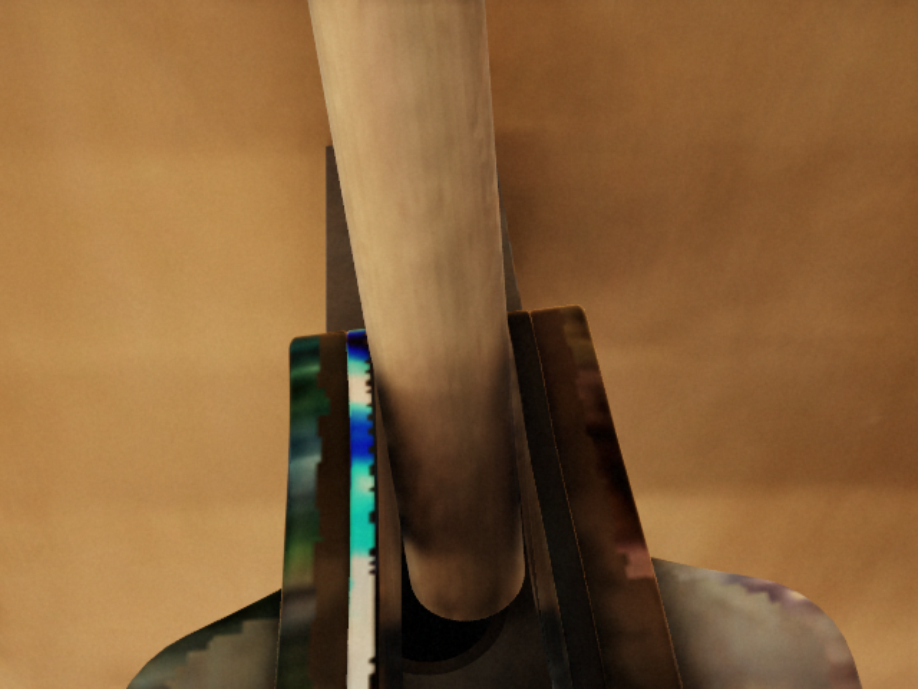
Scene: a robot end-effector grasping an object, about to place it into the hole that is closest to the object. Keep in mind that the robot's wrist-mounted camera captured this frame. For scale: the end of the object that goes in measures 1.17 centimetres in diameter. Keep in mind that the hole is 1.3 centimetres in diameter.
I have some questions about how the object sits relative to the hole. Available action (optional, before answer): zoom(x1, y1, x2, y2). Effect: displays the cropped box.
zoom(190, 169, 710, 689)
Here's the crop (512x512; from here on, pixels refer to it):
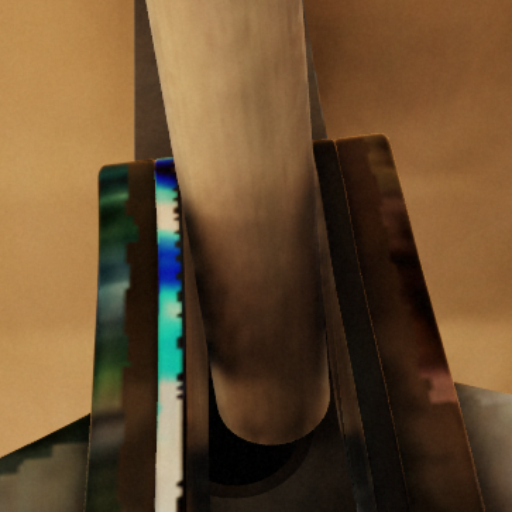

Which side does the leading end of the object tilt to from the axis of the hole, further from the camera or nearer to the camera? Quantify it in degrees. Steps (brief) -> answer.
If it were straight, the object would be seen about 30° from end-on
It's seen about 39° from end-on
Its back end leans 39 - 30 = 9° further from the camera, so its leading end points nearer to the camera
Final answer: 9 degrees nearer

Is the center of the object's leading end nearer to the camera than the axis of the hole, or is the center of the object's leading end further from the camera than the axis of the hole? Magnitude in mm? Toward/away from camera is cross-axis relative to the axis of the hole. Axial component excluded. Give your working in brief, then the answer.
Leading end at (273, 401), hole at (238, 425)
Gap along the axis ≈ 0.9 mm
Pushed straight in, it lands at (274, 406)
Its miss has a component of 13.0 px further from the camera
Scale that way ≈ 8.7 px/mm
Offset = 13.0 / 8.7 = 1.5 mm
Final answer: 1.5 mm further

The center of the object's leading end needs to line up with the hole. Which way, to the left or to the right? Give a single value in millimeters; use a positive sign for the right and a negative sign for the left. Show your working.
Leading end at (273, 401), hole at (238, 425)
Gap along the axis ≈ 0.9 mm
Pushed straight in, it lands at (274, 406)
Its miss has a component of 39.1 px to the right
Scale that way ≈ 9.71 px/mm
Offset = 39.1 / 9.71 = 4.0 mm
Final answer: -4.0

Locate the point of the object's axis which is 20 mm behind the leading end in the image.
(256, 260)

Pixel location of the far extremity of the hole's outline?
(230, 371)

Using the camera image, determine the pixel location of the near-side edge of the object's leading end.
(282, 447)

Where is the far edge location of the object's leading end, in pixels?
(266, 359)
